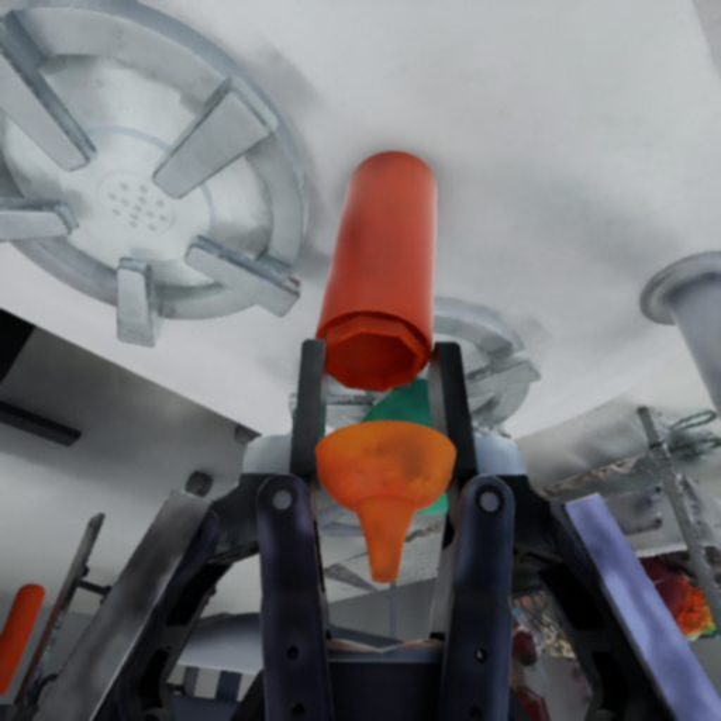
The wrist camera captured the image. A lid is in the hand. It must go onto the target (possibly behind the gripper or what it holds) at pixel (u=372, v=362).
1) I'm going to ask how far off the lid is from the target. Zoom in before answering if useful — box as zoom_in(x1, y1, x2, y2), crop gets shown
zoom_in(170, 290, 600, 720)
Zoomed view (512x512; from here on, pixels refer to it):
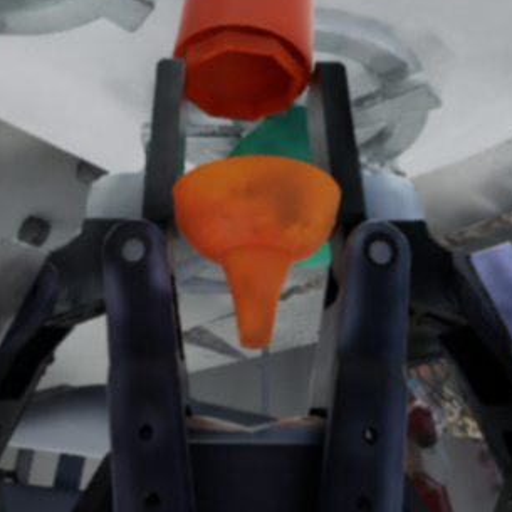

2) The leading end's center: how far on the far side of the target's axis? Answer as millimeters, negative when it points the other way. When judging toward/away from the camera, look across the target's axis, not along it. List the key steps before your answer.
Leading end at (254, 198), target at (240, 86)
Gap along the axis ≈ 28.6 mm
Pushed straight on, it lands at (256, 90)
Its miss has a component of 3.8 px to the far side
Scale that way ≈ 2.58 px/mm
Offset = 3.8 / 2.58 = 1.5 mm
Answer: 1.5

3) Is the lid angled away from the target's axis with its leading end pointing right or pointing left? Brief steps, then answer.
Leading end at (254, 198)
20 mm back along its center line: (259, 294)
If it were straight, that would be at (254, 294)
The difference has a component of 5.8 px right
At about 5.33 px/mm, that's 5.8 / 5.33 = 1.1 mm
Its back end leans asin(1.1 / 20) = 3° that way, so its leading end points left
Answer: left

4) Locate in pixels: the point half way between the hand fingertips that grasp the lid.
(249, 78)

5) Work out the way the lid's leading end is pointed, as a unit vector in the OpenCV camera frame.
[-0.01, -0.77, 0.63]

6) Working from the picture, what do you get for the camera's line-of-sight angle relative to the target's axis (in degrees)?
52°
